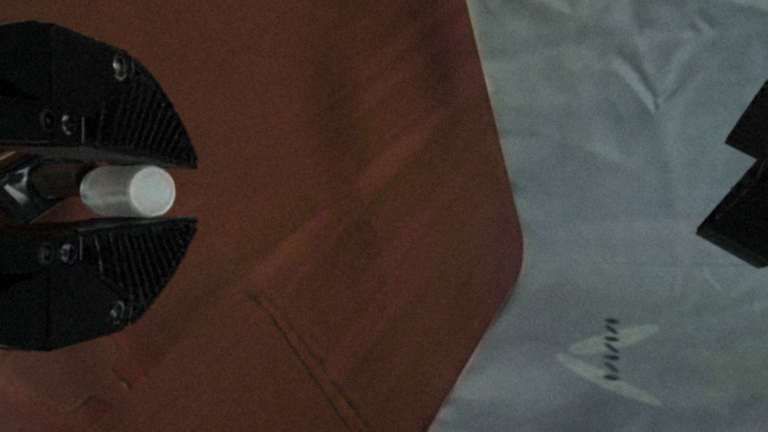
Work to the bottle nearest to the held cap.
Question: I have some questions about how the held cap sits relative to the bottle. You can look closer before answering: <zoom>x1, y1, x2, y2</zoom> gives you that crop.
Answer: <zoom>20, 90, 190, 260</zoom>
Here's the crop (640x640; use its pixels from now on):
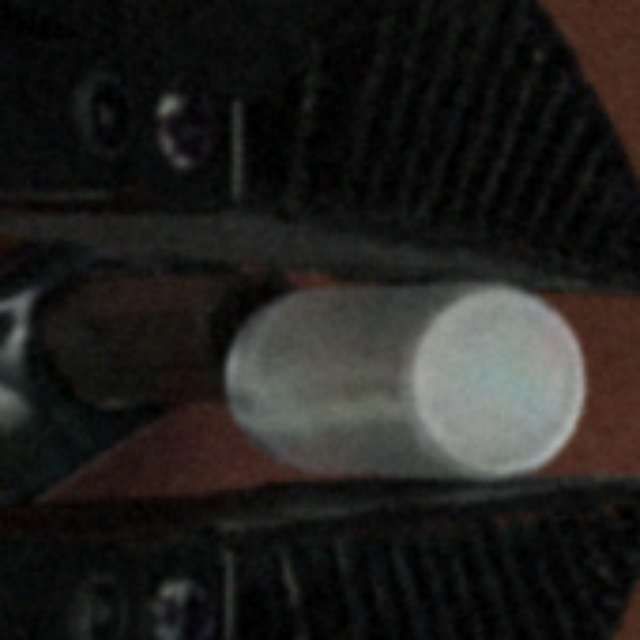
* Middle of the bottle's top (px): (258,336)
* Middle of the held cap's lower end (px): (321,381)
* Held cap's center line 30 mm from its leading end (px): (501,381)
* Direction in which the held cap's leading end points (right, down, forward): [-0.78, -0.03, 0.63]
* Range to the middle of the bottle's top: 21.9 cm
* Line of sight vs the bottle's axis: 27 degrees
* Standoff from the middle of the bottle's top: 6.6 mm
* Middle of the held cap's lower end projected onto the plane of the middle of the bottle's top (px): (282,381)

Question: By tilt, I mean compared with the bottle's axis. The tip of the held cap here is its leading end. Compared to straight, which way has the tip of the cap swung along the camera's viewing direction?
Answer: Away from the camera

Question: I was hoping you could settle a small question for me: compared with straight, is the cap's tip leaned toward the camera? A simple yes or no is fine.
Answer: No

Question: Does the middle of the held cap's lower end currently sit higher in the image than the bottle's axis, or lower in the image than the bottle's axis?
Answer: Lower

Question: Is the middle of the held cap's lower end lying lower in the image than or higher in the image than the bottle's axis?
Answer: Lower

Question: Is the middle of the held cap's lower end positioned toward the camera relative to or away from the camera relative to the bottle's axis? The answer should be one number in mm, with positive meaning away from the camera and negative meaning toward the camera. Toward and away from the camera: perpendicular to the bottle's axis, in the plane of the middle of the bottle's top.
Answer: 2.0

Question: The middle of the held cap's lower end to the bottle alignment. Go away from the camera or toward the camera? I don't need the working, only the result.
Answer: Toward
